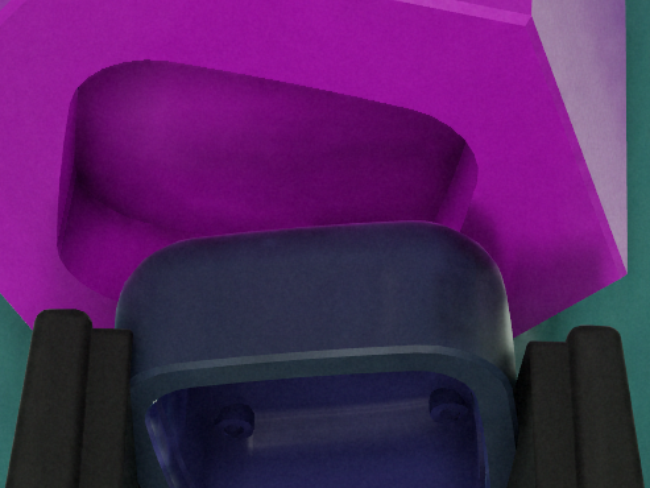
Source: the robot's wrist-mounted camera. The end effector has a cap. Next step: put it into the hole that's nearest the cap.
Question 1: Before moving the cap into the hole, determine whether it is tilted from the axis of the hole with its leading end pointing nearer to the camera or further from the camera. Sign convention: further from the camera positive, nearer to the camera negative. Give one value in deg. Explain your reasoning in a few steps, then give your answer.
If it were straight, the cap would be seen about 55° from end-on
It's seen about 54° from end-on
Its rear end leans 55 - 54 = 1° nearer to the camera, so its leading end points further from the camera
Final answer: 1

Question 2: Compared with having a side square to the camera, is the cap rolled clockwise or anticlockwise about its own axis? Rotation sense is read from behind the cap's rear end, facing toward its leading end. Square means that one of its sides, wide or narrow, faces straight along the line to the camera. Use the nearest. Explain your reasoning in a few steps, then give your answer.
Across its leading end, its midline runs from (170, 325) to (484, 298)
Square to the camera, that would run from (166, 311) to (484, 313)
So it's rolled about 9° anticlockwise
Final answer: Anticlockwise

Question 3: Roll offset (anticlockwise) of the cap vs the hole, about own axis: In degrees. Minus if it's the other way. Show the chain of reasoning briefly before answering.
Across its leading end, its midline runs from (170, 325) to (484, 298)
Matched to the hole, that would run from (166, 295) to (480, 328)
So it's rolled about 18° anticlockwise
Final answer: 18

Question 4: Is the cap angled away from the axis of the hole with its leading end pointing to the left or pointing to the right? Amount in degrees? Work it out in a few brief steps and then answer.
Leading end at (326, 312)
10 mm back along its center line: (325, 411)
If it were straight, that would be at (316, 411)
The difference has a component of 9.7 px to the right
At about 12.25 px/mm, that's 9.7 / 12.25 = 0.8 mm
Its rear end leans asin(0.8 / 10) = 5° that way, so its leading end points to the left
Final answer: Left, 5°

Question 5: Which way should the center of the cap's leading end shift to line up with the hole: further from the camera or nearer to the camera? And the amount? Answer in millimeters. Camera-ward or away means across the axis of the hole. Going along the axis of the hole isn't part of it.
Nearer, 8.4 mm

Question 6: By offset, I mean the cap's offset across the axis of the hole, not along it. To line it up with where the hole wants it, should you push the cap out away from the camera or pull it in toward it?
Pull in
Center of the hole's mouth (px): (260, 214)
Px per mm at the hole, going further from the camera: 7.6
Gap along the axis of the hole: 2.9 mm
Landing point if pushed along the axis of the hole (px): (329, 284)
